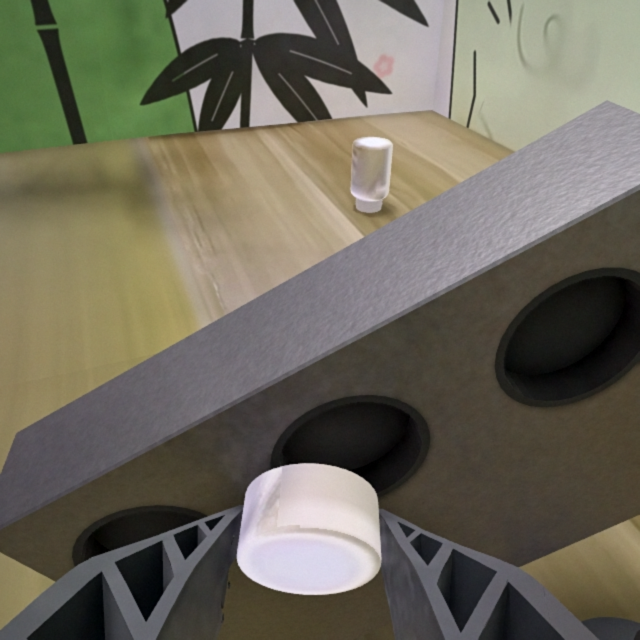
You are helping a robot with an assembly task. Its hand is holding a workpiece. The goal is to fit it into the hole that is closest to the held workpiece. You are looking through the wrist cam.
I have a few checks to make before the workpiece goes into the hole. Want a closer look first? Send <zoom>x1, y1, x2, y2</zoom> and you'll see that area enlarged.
<zoom>160, 290, 500, 630</zoom>
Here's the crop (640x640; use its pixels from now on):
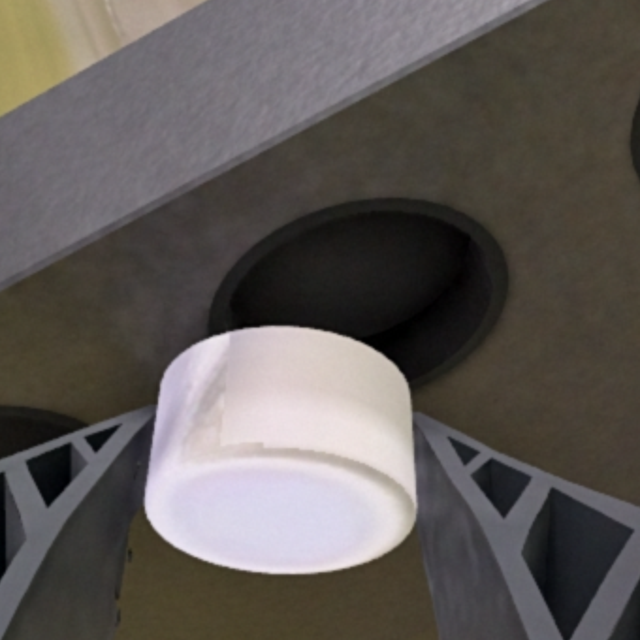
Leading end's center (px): (285, 393)
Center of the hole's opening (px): (360, 311)
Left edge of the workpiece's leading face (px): (164, 399)
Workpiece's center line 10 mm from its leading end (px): (281, 481)
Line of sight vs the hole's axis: 50.8 degrees
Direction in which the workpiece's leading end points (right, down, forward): [0.03, -0.66, 0.75]
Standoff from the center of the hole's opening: 5 mm
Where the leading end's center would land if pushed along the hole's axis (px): (278, 356)

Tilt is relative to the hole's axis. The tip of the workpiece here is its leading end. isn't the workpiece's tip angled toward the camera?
yes

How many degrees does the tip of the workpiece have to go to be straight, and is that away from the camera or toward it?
4.2°, away from the camera

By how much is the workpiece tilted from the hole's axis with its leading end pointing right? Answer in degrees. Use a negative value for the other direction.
12.0

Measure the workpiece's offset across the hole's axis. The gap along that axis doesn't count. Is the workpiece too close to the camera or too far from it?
Too far

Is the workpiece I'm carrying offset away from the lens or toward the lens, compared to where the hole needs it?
It's offset away from the lens.
